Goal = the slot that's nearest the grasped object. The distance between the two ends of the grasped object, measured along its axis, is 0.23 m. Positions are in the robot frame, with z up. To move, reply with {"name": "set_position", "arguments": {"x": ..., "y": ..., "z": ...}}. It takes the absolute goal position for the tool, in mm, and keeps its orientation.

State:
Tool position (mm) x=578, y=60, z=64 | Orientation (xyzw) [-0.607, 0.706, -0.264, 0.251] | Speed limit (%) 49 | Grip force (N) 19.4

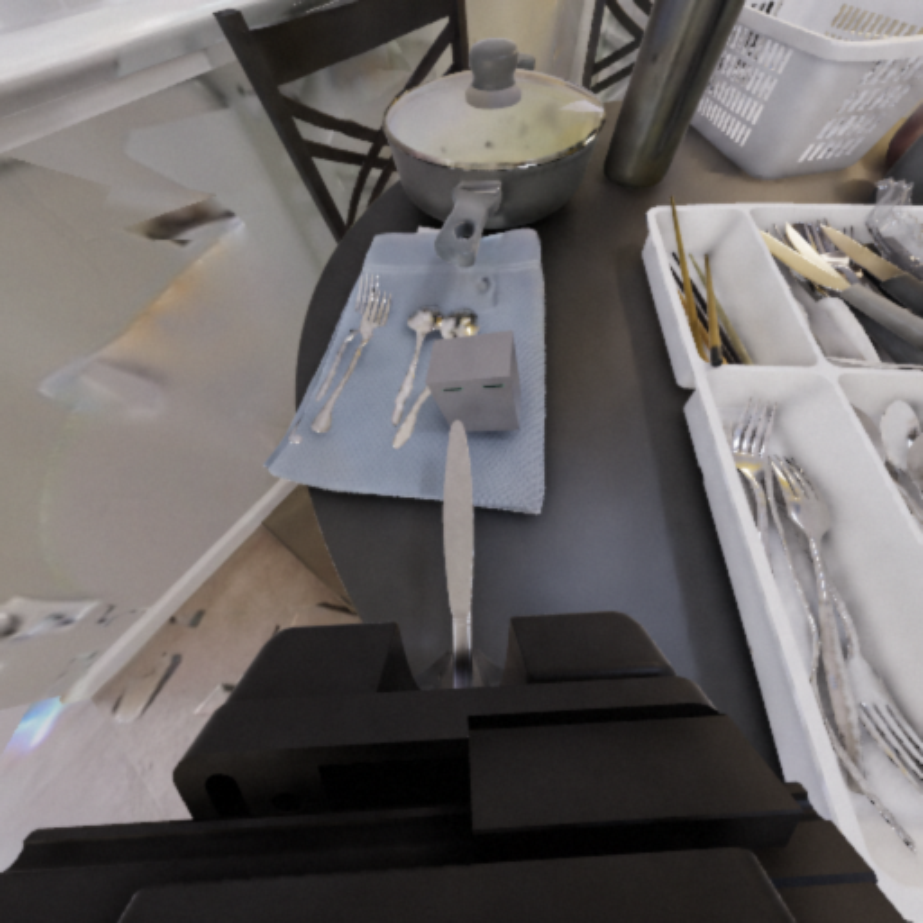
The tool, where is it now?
x=578, y=60, z=64
